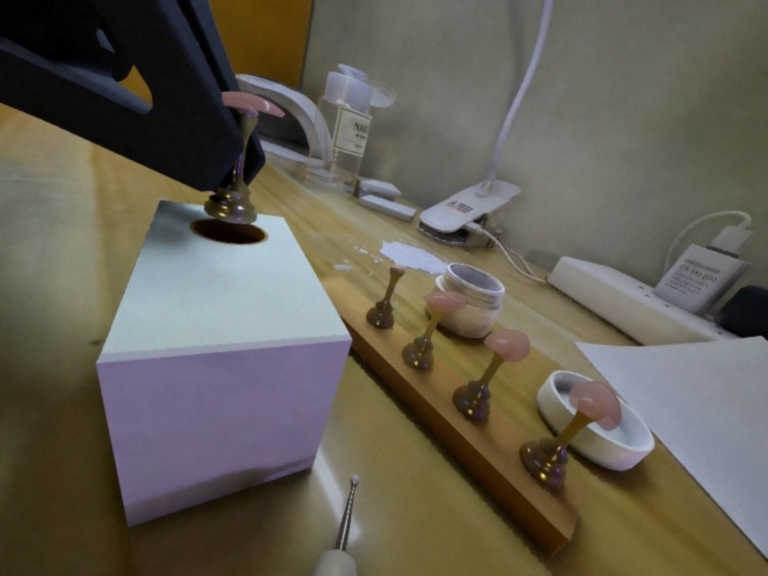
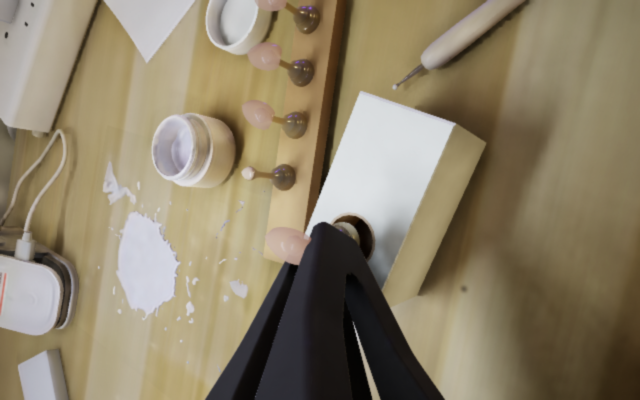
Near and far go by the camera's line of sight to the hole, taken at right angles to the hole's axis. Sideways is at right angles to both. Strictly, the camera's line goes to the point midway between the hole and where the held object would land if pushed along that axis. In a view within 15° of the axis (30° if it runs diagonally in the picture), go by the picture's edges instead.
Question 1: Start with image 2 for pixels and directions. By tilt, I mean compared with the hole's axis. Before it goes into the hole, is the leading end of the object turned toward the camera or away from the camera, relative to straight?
toward

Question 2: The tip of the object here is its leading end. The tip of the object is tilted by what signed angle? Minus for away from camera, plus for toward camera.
+3.9°

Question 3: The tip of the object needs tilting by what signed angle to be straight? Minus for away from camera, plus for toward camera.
-3.9°
